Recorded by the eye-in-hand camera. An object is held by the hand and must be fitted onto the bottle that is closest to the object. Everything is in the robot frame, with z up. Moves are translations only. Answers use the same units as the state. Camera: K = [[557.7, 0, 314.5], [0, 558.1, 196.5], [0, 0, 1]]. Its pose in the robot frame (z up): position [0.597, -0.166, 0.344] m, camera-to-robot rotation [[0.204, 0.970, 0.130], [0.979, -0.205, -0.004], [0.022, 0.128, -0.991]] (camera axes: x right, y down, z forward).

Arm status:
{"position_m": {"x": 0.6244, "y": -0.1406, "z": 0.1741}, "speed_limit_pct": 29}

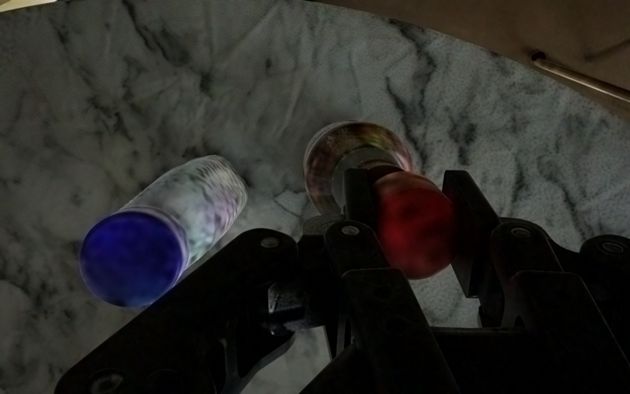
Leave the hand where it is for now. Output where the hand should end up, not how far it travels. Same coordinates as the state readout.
{"x": 0.6244, "y": -0.1406, "z": 0.1741}
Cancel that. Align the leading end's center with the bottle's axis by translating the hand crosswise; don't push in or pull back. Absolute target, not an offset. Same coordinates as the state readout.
{"x": 0.6198, "y": -0.1446, "z": 0.1741}
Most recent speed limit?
29%
